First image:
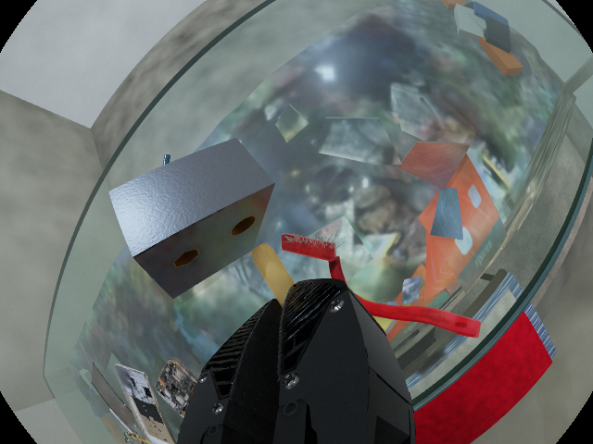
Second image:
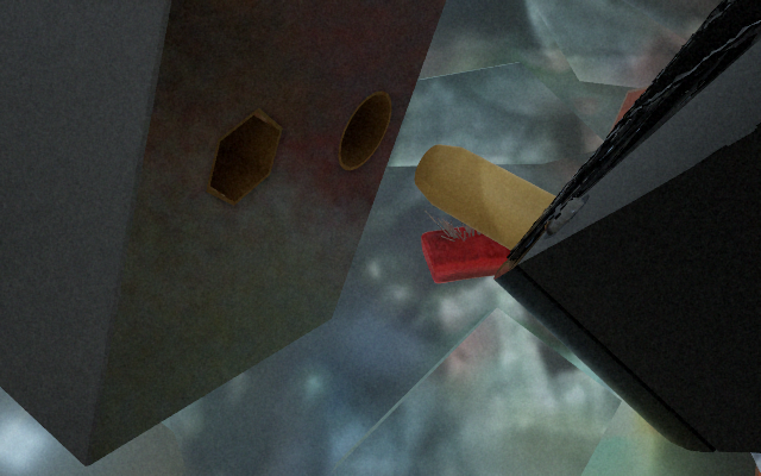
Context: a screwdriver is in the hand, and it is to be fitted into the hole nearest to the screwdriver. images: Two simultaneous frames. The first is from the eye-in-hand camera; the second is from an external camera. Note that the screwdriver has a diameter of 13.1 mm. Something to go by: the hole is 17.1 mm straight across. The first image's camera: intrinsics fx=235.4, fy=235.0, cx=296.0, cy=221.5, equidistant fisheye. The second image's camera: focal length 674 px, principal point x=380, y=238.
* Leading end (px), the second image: x=429, y=166
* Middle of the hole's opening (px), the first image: x=243, y=226
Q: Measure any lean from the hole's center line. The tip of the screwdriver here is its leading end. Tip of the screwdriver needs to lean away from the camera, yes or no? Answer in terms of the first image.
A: No
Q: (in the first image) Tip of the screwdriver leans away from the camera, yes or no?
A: Yes
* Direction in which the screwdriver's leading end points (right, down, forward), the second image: [-0.75, -0.48, 0.47]
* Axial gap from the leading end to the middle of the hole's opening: 16.7 mm
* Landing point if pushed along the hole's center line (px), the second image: x=365, y=131
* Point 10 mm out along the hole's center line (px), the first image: x=252, y=239
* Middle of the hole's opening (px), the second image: x=365, y=131
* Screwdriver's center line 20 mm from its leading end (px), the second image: x=511, y=211
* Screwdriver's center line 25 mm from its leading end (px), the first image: x=282, y=285
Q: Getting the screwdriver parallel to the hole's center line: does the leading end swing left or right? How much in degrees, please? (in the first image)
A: Left, 6°
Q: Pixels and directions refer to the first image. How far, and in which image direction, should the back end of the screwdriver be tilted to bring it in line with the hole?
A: 6° to the right
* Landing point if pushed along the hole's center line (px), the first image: x=242, y=226
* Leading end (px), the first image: x=259, y=248
